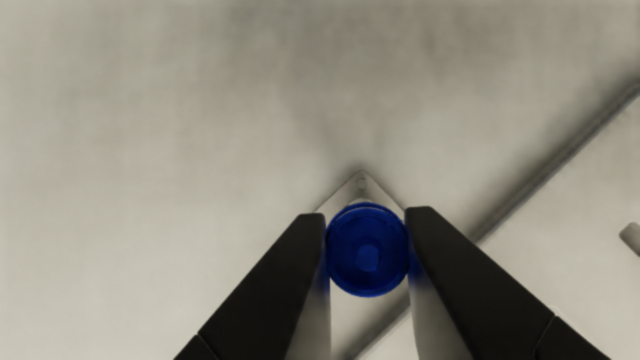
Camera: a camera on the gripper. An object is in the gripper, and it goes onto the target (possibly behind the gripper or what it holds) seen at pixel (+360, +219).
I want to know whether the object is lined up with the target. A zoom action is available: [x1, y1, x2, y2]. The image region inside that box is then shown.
[310, 170, 460, 320]
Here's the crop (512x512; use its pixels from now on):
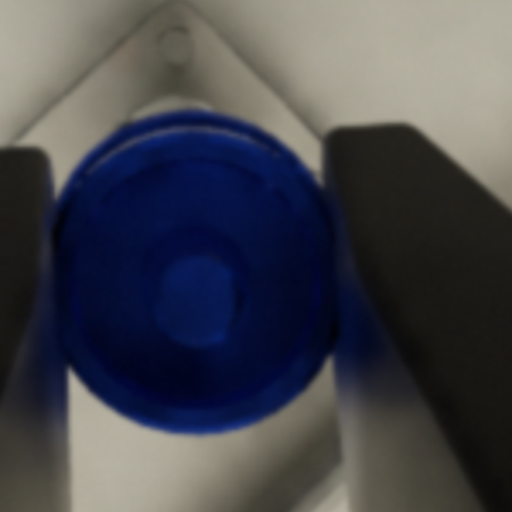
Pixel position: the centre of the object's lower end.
[190, 252]
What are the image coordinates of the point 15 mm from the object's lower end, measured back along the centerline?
[194, 284]
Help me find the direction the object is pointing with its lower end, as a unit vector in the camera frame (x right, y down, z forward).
[0.06, 0.01, 1.00]
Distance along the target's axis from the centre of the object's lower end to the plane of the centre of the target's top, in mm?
Hard to tell when looking along the axis: roughly 8 to 22 mm. A look from the side would settle it.
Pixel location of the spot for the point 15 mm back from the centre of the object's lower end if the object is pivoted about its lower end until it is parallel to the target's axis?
[195, 246]
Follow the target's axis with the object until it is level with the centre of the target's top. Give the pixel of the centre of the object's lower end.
[187, 257]
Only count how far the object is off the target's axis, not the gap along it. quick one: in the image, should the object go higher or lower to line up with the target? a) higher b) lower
a
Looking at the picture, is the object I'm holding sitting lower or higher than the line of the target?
lower
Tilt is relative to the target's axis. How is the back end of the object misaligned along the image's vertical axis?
Tilted down
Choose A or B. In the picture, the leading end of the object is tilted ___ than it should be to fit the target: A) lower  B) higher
B
